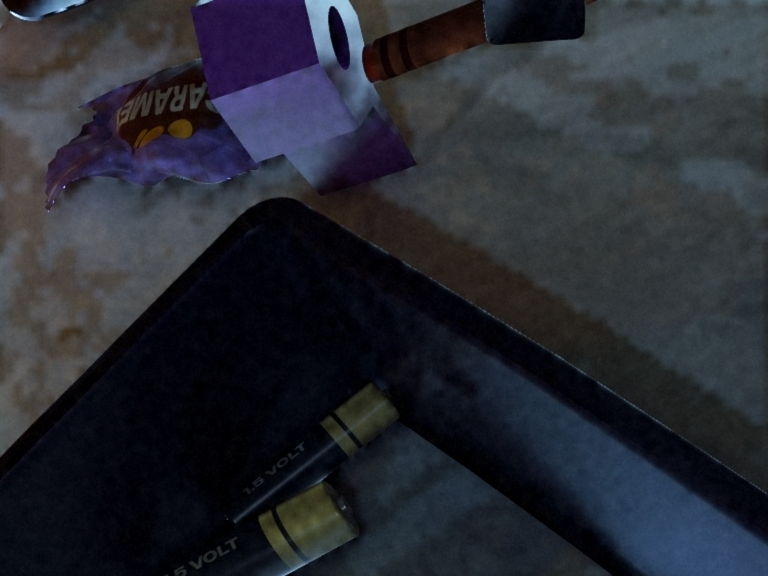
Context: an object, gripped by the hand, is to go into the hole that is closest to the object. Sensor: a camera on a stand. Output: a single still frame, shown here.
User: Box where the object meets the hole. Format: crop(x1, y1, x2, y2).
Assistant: crop(270, 0, 540, 270)
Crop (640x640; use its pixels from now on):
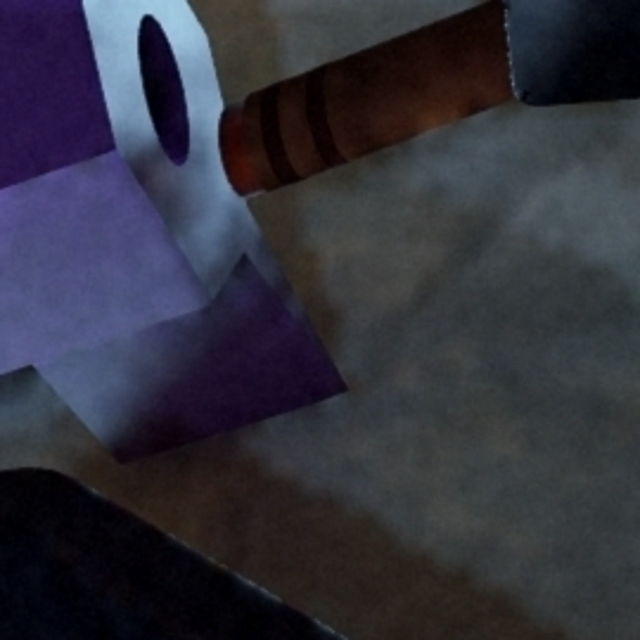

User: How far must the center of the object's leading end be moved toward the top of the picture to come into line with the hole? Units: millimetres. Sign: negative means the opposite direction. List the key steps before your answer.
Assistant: Leading end at (231, 153), hole at (163, 89)
Gap along the axis ≈ 1.8 mm
Pushed straight in, it lands at (215, 158)
Its miss has a component of 82.2 px toward the bottom of the picture
Scale that way ≈ 10.31 px/mm
Offset = 82.2 / 10.31 = 8.0 mm
Final answer: 8.0

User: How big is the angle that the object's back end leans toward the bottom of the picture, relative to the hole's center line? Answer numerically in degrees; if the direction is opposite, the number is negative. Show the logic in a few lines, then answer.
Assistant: Leading end at (231, 153)
20 mm back along its center line: (413, 83)
If it were straight, that would be at (418, 89)
The difference has a component of 7.7 px toward the top of the picture
At about 10.34 px/mm, that's 7.7 / 10.34 = 0.7 mm
Its back end leans asin(0.7 / 20) = 2° that way, so its leading end points toward the bottom of the picture
Final answer: -2

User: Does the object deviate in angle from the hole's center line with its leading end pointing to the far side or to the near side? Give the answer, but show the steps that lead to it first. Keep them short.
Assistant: If it were straight, the object would be seen about 75° from end-on
It's seen about 72° from end-on
Its back end leans 75 - 72 = 3° to the near side, so its leading end points to the far side
Final answer: Far side

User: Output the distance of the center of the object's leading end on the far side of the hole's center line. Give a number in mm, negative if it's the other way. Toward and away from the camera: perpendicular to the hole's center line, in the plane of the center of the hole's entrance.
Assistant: 9.4

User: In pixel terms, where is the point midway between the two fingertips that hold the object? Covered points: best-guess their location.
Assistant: (622, 4)

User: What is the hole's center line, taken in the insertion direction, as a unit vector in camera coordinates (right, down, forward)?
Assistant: [-0.92, 0.27, 0.29]

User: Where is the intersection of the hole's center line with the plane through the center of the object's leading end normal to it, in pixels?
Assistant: (180, 83)

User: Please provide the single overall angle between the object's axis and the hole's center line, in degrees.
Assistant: 4°
